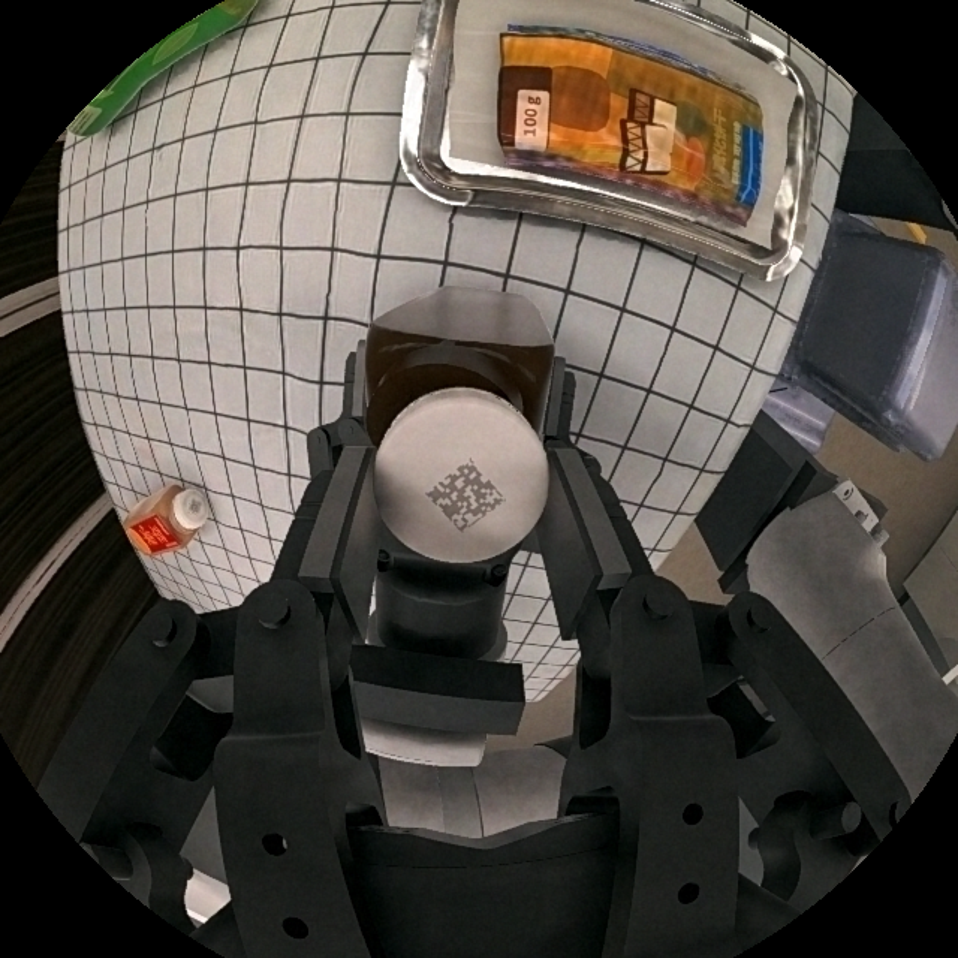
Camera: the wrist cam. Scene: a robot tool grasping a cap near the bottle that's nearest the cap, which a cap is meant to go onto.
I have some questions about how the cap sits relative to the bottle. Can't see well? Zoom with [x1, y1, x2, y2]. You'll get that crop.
[390, 320, 660, 590]
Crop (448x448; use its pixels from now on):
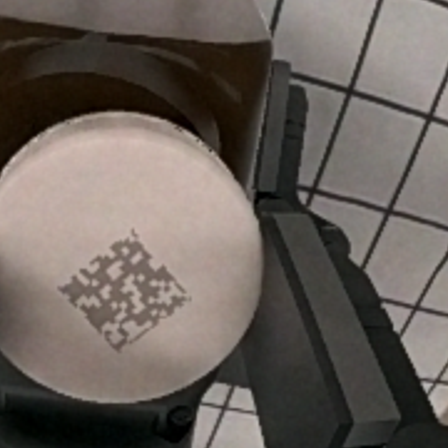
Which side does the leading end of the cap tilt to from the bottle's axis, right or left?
Left
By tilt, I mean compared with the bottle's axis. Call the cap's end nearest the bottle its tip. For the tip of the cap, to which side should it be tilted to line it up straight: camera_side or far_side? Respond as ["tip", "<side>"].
["tip", "camera_side"]
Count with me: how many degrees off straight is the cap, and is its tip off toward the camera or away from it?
16 degrees, away from the camera.
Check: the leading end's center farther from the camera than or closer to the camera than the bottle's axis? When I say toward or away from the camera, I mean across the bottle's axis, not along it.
Closer
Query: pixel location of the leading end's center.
(115, 246)
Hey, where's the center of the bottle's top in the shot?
(82, 219)
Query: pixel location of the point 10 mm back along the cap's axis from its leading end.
(117, 271)
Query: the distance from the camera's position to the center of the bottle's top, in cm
9.6 cm
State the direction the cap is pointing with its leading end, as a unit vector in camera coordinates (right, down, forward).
[-0.07, -0.35, 0.93]
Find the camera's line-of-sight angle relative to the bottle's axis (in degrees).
32°
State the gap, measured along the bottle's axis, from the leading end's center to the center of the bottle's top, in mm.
7.1 mm
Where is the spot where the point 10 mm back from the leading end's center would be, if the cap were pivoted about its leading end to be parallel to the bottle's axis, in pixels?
(107, 288)
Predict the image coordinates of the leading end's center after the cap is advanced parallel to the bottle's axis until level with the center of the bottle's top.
(120, 220)
